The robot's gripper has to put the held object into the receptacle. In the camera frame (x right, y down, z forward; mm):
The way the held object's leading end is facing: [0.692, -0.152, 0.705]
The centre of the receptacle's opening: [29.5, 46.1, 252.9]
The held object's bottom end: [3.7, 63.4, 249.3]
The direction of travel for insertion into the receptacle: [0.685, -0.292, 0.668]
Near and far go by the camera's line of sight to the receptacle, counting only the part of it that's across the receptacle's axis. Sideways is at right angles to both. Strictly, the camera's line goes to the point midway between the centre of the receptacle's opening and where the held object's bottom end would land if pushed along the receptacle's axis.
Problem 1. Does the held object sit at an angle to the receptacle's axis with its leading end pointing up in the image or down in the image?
down

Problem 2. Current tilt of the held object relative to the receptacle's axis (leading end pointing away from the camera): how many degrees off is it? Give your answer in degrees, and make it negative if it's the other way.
5

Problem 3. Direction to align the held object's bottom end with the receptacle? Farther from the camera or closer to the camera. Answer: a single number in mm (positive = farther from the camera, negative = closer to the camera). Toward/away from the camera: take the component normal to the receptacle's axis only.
-19

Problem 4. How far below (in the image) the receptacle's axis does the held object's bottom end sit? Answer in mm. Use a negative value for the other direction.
1
